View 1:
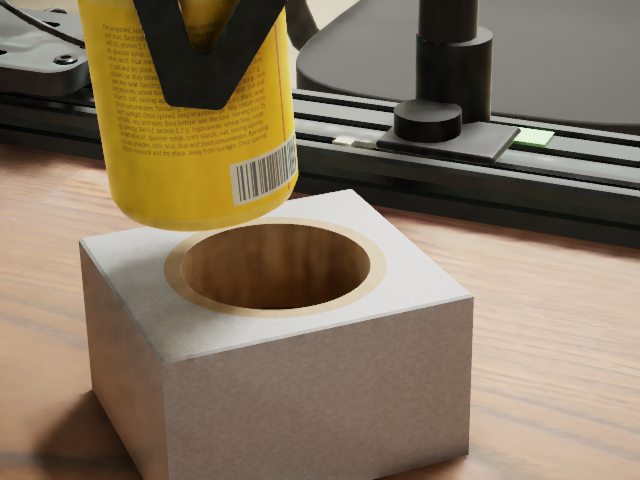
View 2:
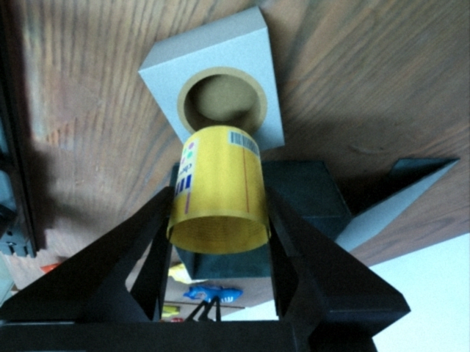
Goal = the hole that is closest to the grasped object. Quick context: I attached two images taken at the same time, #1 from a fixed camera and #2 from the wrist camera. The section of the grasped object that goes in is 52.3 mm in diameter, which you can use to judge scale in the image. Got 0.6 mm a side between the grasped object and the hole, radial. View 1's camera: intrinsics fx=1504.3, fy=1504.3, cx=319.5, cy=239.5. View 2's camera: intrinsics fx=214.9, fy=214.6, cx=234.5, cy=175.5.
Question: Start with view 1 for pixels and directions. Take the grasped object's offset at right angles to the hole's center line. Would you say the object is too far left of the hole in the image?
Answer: Yes

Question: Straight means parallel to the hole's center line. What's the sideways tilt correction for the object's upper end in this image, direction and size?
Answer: Right, 4°
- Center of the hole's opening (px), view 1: (275, 264)
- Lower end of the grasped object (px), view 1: (206, 198)
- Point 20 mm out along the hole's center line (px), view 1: (273, 197)
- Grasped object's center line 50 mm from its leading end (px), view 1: (184, 18)
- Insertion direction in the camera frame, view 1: [0.01, 0.90, 0.43]
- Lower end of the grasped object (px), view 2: (221, 150)
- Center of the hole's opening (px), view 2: (222, 111)
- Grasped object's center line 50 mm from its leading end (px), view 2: (219, 215)
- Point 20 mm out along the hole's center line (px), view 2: (222, 129)
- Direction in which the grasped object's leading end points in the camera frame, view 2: [-0.02, -0.80, 0.61]
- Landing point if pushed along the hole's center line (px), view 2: (221, 132)
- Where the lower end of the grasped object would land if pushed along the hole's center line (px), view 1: (210, 265)
